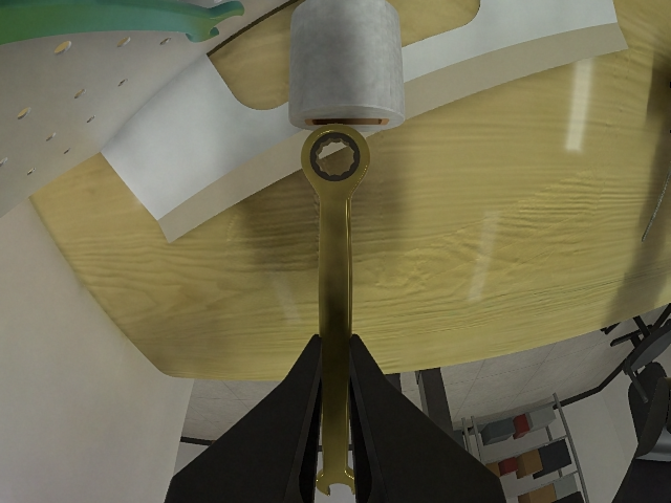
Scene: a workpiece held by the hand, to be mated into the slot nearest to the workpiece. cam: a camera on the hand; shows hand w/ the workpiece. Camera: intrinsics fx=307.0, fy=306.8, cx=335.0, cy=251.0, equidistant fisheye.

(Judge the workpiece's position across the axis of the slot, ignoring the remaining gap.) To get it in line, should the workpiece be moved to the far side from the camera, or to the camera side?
To the far side from the camera, 2.5 mm.
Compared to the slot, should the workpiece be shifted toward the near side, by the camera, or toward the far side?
Toward the far side, 2.5 mm.
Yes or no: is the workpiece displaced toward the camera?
Yes
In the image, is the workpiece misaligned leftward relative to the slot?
Yes
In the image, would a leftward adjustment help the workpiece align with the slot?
No
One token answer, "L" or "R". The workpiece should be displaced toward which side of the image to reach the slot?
R
